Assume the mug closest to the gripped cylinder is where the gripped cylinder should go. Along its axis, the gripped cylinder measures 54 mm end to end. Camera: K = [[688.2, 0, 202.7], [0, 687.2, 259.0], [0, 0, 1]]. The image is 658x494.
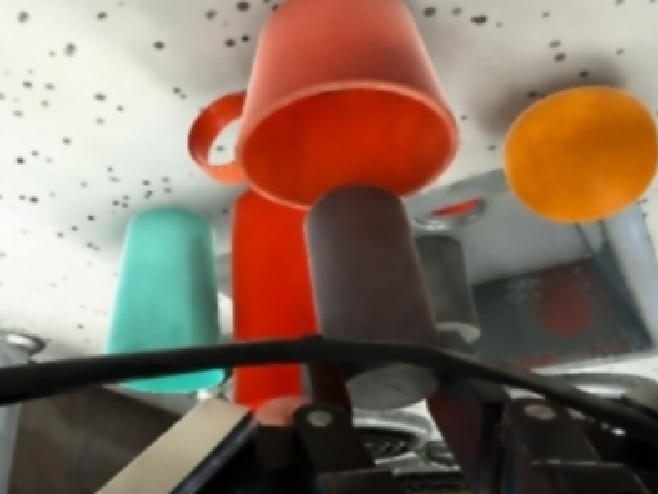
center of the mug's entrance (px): (343, 156)
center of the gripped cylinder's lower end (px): (352, 210)
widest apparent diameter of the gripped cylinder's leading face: 92 px
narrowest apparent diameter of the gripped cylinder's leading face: 58 px
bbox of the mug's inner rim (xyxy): [242, 87, 449, 208]
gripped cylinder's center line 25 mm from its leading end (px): (367, 284)
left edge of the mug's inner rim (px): (243, 166)
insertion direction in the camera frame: [0.03, -0.89, 0.46]
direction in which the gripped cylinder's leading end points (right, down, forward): [-0.02, -0.79, 0.61]
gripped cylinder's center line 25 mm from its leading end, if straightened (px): (358, 293)
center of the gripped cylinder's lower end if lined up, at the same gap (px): (346, 186)
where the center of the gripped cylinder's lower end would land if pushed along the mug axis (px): (349, 181)
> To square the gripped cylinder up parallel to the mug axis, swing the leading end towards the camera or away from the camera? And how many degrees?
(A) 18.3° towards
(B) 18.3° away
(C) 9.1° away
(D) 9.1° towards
D
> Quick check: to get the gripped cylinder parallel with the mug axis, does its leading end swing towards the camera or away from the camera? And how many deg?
9.1° towards
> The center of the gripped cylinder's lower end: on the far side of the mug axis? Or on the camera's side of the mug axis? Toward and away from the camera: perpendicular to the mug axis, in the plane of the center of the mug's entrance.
far side
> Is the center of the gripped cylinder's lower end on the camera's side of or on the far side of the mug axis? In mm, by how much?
12.4 mm to the far side
